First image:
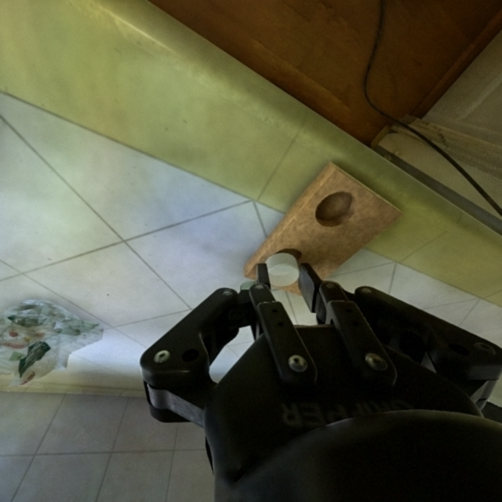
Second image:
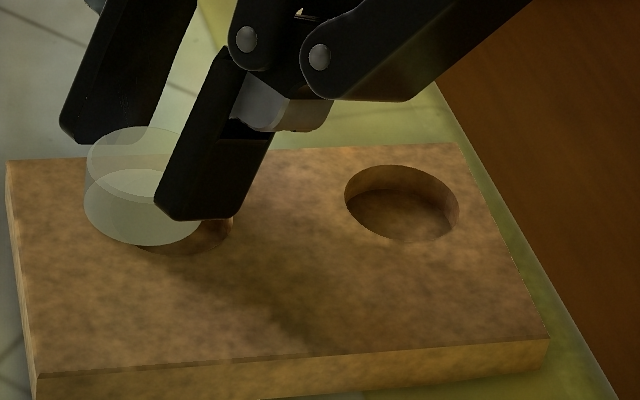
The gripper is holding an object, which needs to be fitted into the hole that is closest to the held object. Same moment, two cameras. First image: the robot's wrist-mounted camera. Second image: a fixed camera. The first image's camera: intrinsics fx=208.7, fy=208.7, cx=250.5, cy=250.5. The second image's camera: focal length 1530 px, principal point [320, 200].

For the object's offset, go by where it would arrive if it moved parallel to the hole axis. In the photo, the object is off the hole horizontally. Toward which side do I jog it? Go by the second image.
The right side
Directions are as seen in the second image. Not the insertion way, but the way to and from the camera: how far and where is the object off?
0.9 mm too far from the camera
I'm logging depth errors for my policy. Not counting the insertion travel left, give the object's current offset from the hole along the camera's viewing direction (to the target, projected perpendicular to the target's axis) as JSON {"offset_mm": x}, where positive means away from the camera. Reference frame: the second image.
{"offset_mm": 0.9}
